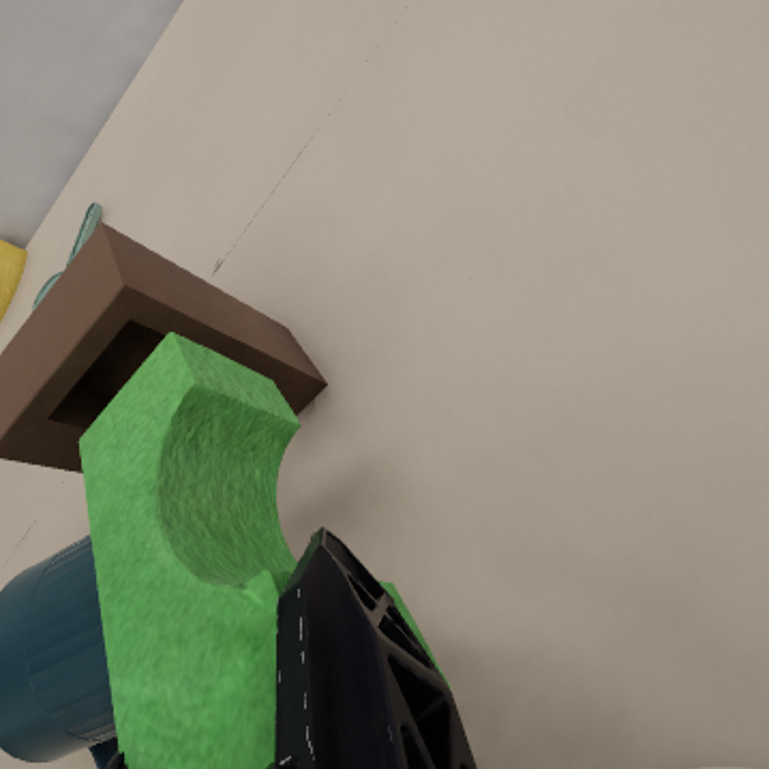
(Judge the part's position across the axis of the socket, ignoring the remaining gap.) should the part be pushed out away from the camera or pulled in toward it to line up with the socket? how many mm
pushed out away from the camera, 12 mm

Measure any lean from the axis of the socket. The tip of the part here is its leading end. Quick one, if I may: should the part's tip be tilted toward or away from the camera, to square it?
Toward

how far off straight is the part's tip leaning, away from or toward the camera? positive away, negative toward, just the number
+2°

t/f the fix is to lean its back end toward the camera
false

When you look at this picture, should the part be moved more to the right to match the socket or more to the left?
left

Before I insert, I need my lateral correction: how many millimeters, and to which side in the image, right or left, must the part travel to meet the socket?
11 mm, left

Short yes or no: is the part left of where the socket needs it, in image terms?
No
